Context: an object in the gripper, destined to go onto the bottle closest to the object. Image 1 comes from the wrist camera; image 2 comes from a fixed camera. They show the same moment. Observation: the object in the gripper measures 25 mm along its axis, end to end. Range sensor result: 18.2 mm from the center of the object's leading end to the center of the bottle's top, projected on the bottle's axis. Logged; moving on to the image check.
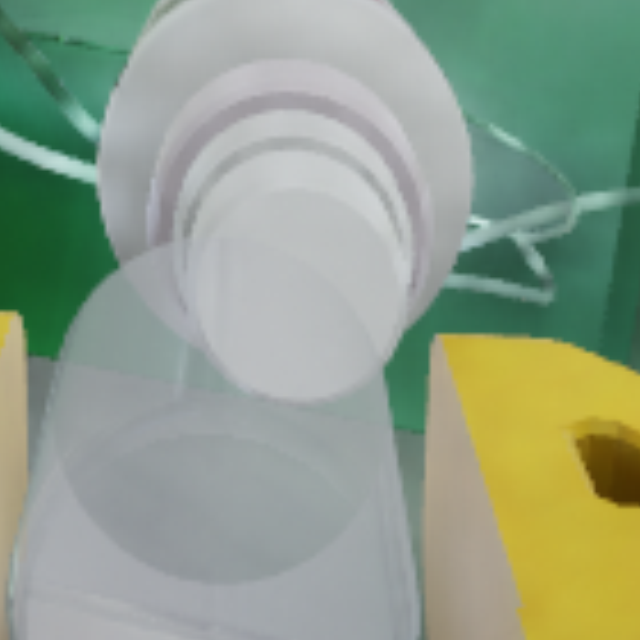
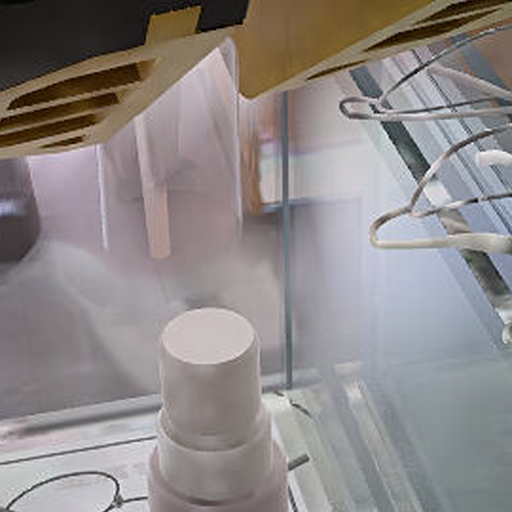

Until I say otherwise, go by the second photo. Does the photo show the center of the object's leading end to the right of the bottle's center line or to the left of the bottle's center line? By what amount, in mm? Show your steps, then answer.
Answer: Leading end at [172, 230], bottle at [207, 335]
Gap along the axis ≈ 18.2 mm
Pushed straight on, it lands at [182, 353]
Its miss has a component of 26.9 px to the left
Scale that way ≈ 8.05 px/mm
Offset = 26.9 / 8.05 = 3.3 mm
=> 3.3 mm left
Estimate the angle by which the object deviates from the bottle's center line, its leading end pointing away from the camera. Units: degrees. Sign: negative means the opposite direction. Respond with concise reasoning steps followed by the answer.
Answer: If it were straight, the object would be seen about 57° from end-on
It's seen about 53° from end-on
Its rear end leans 57 - 53 = 4° nearer to the camera, so its leading end points further from the camera
=> 4
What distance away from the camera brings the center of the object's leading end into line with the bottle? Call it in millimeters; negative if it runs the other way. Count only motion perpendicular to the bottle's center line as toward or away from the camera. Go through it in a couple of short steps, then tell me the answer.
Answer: Leading end at [172, 230], bottle at [207, 335]
Gap along the axis ≈ 18.2 mm
Pushed straight on, it lands at [182, 353]
Its miss has a component of 15.9 px nearer to the camera
Scale that way ≈ 4.96 px/mm
Offset = 15.9 / 4.96 = 3.2 mm
=> 3.2
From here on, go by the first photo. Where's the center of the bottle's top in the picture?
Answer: [297, 293]
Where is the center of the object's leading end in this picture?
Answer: [218, 408]
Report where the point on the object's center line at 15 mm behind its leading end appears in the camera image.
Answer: [214, 524]
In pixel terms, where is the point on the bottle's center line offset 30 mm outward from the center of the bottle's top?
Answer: [312, 433]
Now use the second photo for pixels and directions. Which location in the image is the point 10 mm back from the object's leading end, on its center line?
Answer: [168, 159]
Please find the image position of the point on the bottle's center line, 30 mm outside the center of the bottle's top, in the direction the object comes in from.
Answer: [194, 126]
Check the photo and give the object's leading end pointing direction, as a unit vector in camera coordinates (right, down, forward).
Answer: [0.06, 0.79, 0.61]
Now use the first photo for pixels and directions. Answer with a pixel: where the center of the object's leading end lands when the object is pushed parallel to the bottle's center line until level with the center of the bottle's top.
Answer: [222, 327]
